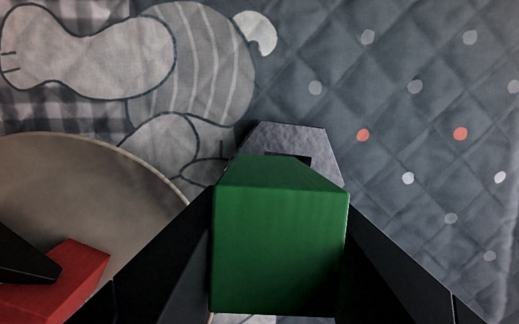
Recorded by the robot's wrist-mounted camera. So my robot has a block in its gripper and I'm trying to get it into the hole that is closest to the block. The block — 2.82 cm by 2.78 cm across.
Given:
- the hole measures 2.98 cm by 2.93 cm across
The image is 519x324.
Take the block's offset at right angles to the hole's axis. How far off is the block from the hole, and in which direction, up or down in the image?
5.0 mm up
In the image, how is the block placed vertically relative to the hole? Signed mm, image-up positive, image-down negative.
+5.0 mm
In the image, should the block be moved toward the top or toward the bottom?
Bottom
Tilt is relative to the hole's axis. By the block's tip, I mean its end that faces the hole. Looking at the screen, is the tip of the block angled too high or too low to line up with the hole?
Too low
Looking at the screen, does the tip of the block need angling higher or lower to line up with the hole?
Higher
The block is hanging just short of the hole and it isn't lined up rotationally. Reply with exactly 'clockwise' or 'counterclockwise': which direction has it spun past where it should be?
counterclockwise
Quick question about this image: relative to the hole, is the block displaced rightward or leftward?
It's displaced leftward.
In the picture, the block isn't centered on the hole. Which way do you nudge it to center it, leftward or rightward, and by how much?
Rightward, 14.5 mm
